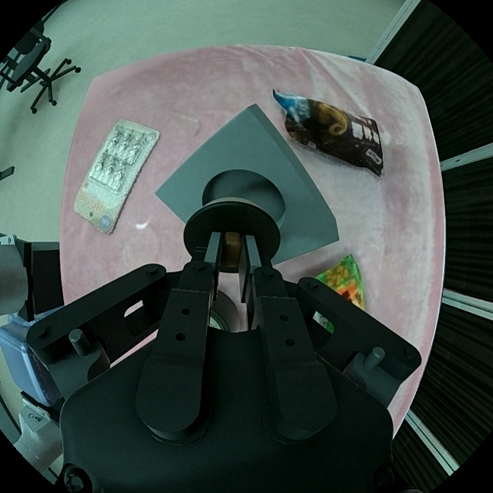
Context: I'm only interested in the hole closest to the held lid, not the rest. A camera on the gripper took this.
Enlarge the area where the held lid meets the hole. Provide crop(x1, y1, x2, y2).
crop(130, 110, 290, 270)
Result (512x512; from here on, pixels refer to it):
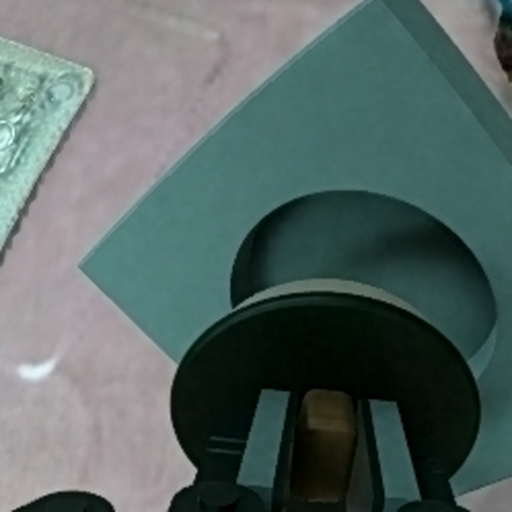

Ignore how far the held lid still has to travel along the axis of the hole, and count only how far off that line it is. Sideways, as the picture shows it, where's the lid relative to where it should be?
Too far left

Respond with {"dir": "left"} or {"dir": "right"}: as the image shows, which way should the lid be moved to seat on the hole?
{"dir": "right"}

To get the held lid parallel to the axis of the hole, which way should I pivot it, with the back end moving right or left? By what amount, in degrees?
left, 13°

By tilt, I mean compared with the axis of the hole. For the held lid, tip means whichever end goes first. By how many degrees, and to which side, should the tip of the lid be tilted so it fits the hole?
13° to the right

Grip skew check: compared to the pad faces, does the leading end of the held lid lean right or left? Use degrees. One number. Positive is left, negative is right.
0

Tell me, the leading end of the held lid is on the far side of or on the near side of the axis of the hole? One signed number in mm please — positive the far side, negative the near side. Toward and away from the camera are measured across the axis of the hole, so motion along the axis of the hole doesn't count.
-0.9

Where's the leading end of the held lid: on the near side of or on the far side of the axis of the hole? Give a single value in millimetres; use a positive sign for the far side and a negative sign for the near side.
-0.9
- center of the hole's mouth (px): (358, 316)
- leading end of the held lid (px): (326, 381)
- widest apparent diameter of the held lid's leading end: 248 px
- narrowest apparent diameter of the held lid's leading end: 187 px
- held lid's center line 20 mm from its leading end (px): (322, 452)
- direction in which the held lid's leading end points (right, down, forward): [-0.01, -0.72, 0.70]
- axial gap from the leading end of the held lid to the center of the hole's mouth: 26.5 mm
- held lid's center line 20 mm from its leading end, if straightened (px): (298, 448)
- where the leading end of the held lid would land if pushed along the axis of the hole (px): (356, 312)
